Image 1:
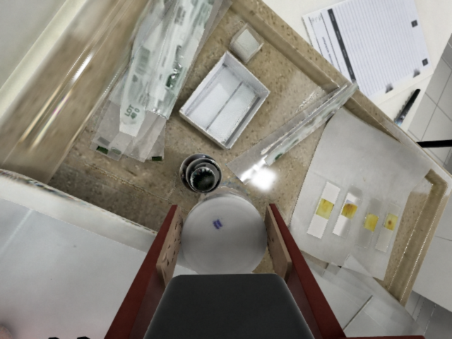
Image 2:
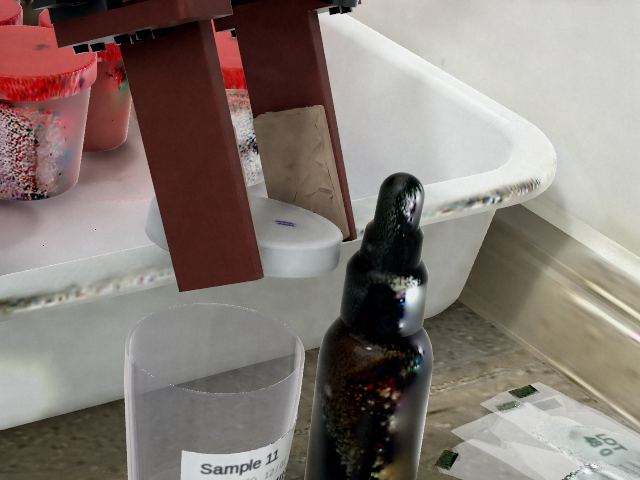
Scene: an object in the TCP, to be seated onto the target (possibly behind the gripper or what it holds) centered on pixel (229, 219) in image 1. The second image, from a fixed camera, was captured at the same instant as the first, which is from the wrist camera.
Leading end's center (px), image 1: (223, 234)
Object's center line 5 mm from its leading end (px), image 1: (224, 237)
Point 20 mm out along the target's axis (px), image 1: (236, 228)
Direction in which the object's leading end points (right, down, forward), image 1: [-0.02, -0.04, 1.00]
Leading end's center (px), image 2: (241, 246)
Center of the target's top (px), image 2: (215, 346)
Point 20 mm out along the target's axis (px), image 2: (220, 283)
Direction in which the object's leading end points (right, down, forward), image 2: [-0.19, 0.95, 0.25]
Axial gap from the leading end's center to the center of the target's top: 27 mm
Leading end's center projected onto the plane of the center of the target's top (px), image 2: (234, 330)
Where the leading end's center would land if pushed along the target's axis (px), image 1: (216, 220)
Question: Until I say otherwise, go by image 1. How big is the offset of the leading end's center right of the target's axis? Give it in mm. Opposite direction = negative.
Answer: -11
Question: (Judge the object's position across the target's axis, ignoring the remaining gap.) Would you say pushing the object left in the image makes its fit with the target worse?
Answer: Yes
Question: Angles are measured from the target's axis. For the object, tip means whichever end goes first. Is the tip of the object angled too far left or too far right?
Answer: Too far right
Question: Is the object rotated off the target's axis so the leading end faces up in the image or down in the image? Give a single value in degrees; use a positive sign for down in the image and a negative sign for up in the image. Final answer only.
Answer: 0
